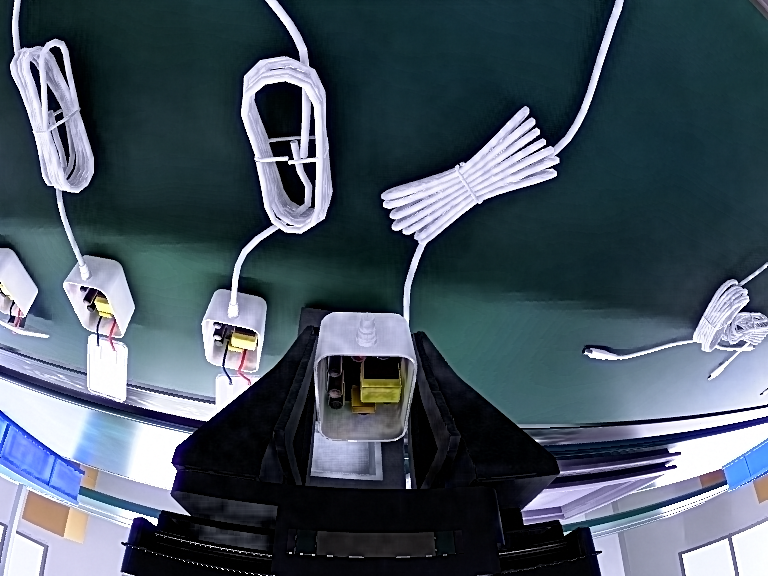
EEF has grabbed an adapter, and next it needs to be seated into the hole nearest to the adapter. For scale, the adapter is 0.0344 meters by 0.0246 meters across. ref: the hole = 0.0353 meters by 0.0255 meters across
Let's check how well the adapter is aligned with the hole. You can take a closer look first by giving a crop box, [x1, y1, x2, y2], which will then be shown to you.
[240, 310, 480, 550]
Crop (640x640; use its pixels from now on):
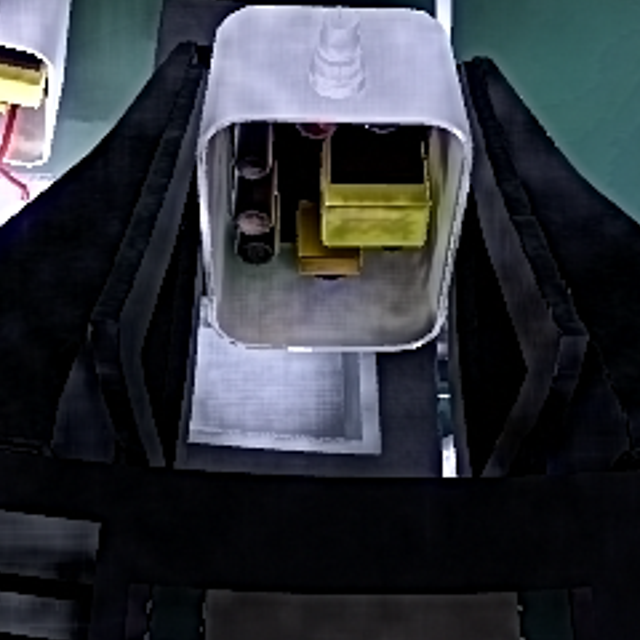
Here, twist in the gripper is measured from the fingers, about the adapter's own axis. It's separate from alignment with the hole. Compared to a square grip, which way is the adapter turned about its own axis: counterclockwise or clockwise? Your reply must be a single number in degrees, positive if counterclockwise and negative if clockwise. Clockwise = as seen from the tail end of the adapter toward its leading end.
+1
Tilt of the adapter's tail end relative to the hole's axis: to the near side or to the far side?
far side
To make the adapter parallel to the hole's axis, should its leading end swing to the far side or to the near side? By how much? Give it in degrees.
far side, 11 degrees
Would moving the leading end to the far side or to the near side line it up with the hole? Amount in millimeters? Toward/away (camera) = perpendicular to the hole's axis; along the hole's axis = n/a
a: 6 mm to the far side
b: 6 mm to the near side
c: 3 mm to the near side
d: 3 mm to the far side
b
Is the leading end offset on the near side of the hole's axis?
no
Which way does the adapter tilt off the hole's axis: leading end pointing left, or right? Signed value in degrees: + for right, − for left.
+12
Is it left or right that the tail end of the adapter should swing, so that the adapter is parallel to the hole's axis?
right
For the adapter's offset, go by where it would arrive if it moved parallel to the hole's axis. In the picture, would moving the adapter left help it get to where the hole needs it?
Yes
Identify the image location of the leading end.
[324, 290]
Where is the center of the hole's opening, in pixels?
[263, 367]
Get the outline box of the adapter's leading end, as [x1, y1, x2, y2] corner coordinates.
[231, 232, 420, 351]
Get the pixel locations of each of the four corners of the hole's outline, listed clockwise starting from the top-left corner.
[170, 293], [360, 311], [362, 441], [159, 425]
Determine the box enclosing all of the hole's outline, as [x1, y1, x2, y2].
[159, 293, 362, 441]
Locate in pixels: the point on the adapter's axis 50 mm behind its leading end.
[336, 45]
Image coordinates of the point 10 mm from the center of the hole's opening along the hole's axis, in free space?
[271, 348]
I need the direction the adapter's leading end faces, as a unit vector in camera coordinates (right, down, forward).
[-0.07, 0.84, 0.53]
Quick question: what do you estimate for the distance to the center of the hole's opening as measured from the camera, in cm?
18.8 cm
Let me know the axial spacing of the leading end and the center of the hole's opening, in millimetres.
26 mm
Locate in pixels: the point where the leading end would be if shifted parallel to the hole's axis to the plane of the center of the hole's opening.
[298, 346]
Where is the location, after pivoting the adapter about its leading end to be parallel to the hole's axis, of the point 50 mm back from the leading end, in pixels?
[398, 121]
